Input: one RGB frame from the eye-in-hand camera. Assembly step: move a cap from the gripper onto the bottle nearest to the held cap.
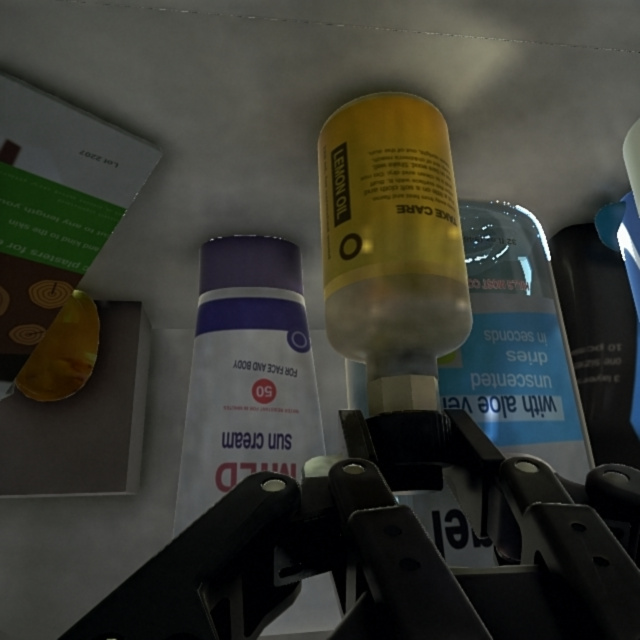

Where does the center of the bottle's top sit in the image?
(405, 415)
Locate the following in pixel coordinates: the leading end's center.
(403, 421)
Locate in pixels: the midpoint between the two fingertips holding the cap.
(398, 437)
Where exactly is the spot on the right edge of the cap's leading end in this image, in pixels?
(449, 418)
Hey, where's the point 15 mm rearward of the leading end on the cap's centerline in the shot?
(408, 472)
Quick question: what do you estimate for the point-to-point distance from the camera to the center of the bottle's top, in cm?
16.5 cm
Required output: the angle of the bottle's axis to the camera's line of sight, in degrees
82
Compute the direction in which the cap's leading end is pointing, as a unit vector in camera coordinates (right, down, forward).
[-0.03, -0.92, 0.38]
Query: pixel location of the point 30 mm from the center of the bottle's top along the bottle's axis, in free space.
(415, 521)
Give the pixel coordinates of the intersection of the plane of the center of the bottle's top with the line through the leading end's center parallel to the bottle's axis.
(403, 415)
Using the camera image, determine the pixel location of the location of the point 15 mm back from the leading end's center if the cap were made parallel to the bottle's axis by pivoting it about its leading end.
(408, 472)
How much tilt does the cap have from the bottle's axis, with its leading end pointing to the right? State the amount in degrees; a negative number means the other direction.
0
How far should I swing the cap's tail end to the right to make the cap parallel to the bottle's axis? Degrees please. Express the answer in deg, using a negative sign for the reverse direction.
0
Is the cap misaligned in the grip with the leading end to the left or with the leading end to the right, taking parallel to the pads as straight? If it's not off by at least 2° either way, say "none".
none
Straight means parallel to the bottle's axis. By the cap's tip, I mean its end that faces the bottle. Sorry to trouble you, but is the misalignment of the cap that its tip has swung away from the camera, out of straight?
Yes
